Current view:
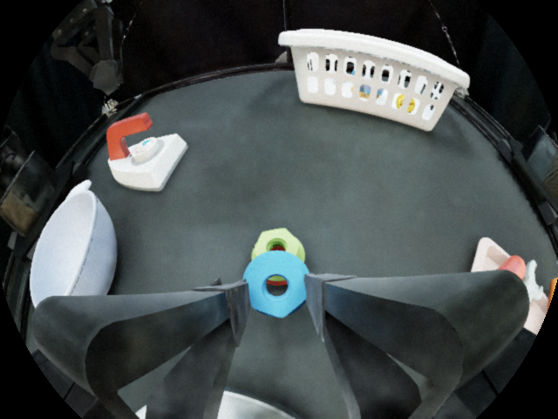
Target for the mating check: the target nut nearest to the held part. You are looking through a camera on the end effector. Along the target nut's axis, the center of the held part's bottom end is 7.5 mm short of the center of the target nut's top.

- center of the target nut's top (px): (276, 247)
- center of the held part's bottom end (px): (276, 284)
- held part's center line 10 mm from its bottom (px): (276, 287)
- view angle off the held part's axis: 8°
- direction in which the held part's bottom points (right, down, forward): [0.01, 0.23, 0.97]
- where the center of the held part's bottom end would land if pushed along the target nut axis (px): (277, 287)
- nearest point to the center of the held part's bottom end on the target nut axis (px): (275, 241)
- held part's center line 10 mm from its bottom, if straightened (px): (275, 278)
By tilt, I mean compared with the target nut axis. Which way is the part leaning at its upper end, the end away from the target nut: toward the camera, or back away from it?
Toward the camera
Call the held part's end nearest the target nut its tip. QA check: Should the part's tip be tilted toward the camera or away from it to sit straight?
The tip should be tilted 23° toward the camera.
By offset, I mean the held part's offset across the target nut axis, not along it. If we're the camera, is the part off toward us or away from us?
toward us
